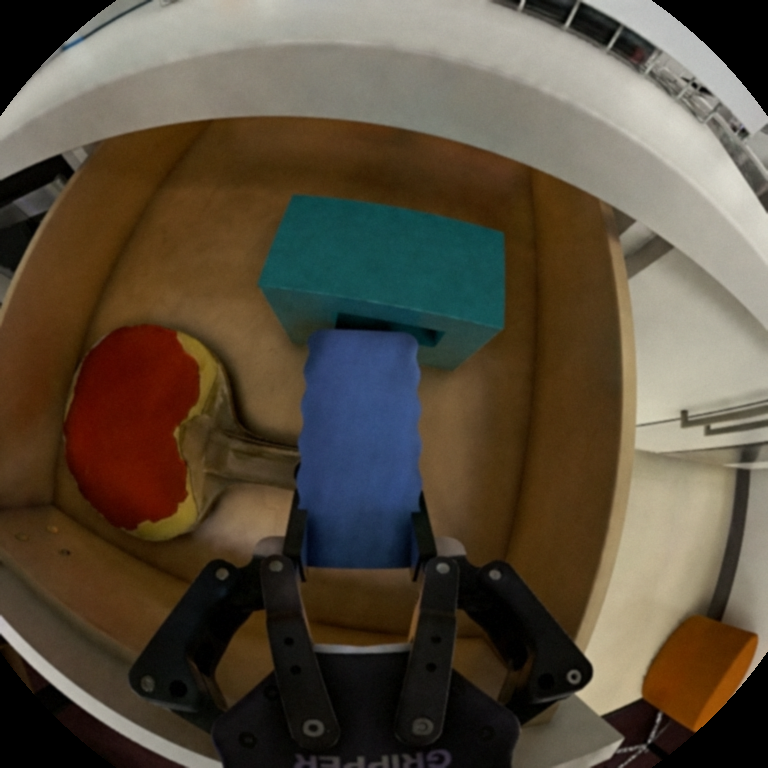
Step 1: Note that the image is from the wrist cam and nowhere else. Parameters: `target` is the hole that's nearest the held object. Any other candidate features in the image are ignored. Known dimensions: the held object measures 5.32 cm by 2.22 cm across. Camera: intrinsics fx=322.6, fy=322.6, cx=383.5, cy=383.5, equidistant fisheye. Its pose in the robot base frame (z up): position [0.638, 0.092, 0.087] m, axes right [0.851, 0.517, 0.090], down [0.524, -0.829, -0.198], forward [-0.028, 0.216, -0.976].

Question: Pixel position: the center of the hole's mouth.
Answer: [386, 330]
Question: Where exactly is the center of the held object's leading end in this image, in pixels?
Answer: [362, 339]
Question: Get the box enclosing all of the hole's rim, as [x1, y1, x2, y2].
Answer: [331, 311, 445, 347]
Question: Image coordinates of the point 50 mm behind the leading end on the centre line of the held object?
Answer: [359, 439]
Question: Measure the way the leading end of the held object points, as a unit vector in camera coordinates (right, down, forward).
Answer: [0.01, -0.95, 0.31]
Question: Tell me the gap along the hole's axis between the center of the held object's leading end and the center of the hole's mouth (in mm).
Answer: 6 mm
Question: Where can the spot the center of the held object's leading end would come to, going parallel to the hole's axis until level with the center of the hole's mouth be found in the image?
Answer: [364, 327]
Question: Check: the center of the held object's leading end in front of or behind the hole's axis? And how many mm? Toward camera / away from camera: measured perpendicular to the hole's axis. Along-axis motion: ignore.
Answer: Behind, 2 mm
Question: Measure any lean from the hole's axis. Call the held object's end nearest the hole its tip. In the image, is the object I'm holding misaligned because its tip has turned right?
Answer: No
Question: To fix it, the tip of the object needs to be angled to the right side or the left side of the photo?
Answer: It needs to be angled to the right side.
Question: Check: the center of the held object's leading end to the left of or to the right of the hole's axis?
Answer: Left
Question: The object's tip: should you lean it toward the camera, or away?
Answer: toward
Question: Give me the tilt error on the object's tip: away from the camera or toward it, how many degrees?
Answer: Away from the camera, 6°
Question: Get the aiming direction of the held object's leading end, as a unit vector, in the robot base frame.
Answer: [-0.50, 0.86, -0.11]
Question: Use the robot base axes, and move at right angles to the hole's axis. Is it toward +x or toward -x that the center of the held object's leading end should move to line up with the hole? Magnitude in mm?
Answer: +x, 10 mm
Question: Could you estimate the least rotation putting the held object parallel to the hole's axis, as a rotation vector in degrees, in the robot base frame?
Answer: [6, 2, -8]
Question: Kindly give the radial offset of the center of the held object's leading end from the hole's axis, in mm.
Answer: 11 mm
